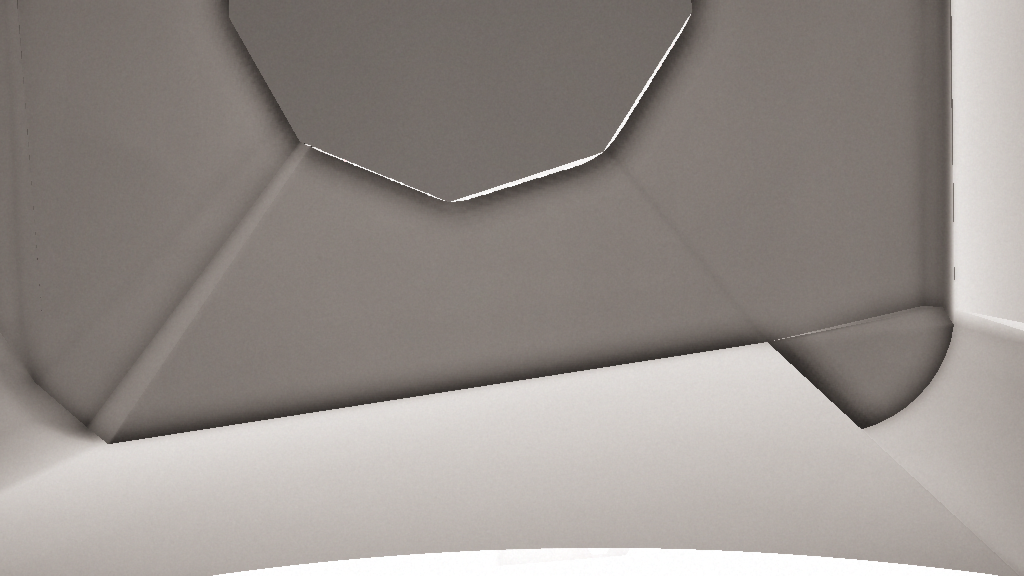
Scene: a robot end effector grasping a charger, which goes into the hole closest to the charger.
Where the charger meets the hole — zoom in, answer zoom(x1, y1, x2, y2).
zoom(360, 226, 710, 576)
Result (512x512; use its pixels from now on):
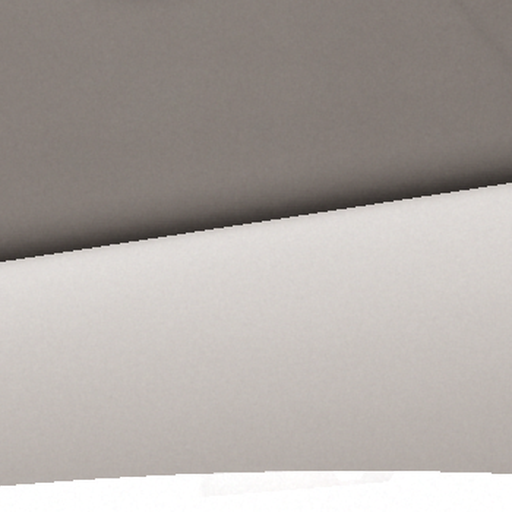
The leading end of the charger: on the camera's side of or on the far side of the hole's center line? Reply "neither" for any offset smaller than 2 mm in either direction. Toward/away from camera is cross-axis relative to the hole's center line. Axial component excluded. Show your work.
Leading end at (256, 485), hole at (285, 455)
Gap along the axis ≈ 2.0 mm
Pushed straight in, it lands at (260, 508)
Its miss has a component of 48.1 px towards the camera
Scale that way ≈ 9.05 px/mm
Offset = 48.1 / 9.05 = 5.3 mm
Answer: Camera's side
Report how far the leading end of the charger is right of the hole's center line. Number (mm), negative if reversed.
-2.4
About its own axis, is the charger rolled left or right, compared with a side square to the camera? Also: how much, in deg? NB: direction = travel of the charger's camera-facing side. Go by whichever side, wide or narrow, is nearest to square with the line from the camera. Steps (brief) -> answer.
Across its leading end, its midline runs from (156, 499) to (355, 472)
Square to the camera, that would run from (155, 488) to (358, 482)
So it's rolled about 12° right
Answer: Right, 12 degrees
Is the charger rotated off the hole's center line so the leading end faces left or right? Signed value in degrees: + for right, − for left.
-7
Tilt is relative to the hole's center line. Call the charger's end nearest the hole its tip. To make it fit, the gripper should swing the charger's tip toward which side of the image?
Right
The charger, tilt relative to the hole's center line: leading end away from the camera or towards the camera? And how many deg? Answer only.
Towards, 10 degrees
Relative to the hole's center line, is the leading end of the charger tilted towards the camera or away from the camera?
Towards
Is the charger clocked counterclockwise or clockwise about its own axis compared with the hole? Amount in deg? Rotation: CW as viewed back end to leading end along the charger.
Counterclockwise, 16 degrees
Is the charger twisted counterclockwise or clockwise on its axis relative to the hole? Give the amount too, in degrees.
Counterclockwise, 16 degrees
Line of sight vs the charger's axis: 61 degrees
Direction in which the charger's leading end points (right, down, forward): [0.03, 0.96, 0.27]
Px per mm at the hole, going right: 13.7
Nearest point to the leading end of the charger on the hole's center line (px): (282, 433)
